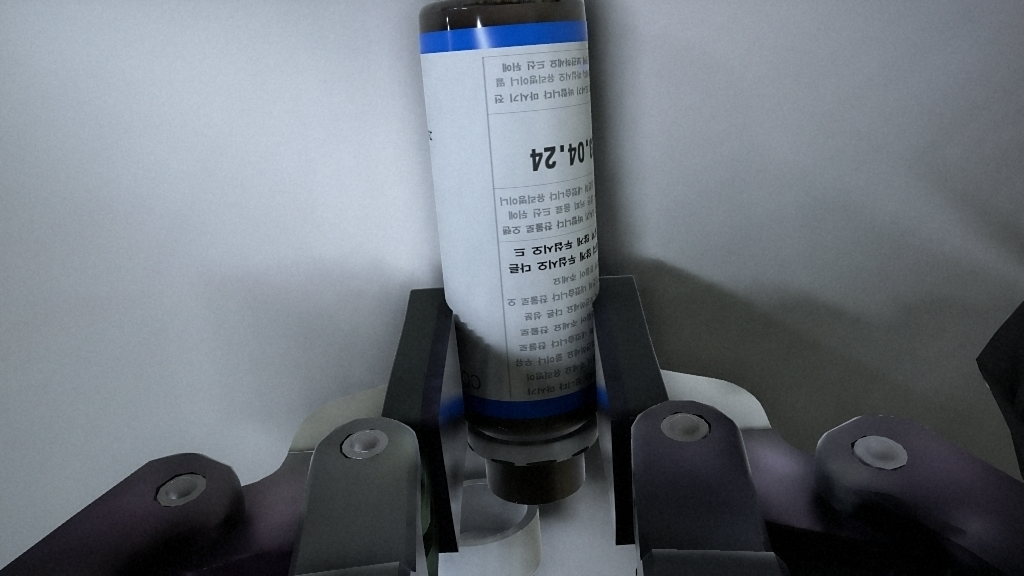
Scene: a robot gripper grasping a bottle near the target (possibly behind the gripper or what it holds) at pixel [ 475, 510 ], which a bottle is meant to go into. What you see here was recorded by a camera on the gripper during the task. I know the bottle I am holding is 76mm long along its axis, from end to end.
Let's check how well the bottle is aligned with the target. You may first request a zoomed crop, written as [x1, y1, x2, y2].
[240, 6, 810, 576]
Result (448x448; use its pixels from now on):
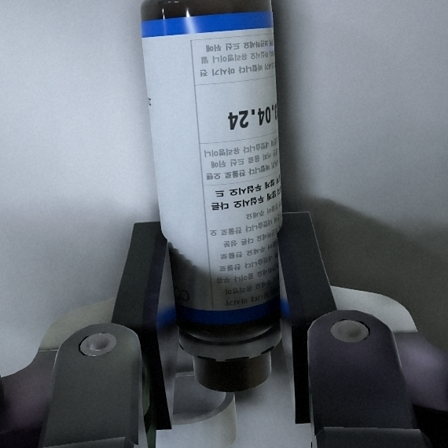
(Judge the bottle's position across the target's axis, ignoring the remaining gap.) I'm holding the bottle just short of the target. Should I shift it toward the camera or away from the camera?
I should shift it away from the camera.
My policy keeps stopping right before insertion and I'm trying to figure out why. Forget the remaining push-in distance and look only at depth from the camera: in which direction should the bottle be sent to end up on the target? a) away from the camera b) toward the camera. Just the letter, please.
a
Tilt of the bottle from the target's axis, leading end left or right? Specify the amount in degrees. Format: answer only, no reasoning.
1° left
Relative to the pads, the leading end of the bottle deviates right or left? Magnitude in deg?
0°
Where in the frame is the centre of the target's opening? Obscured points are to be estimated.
(185, 396)
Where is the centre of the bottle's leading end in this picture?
(232, 372)
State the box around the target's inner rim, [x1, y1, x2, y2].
[144, 375, 225, 419]
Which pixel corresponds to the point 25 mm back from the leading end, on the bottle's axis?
(224, 262)
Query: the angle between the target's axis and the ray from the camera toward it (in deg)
59
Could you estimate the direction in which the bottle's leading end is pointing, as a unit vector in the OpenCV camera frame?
[0.08, 0.96, 0.28]
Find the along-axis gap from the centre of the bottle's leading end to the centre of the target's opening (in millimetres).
5.6
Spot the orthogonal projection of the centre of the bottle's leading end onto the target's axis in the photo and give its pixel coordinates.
(182, 373)
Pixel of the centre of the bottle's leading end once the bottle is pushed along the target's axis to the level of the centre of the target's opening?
(235, 395)
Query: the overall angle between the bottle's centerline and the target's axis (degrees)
2
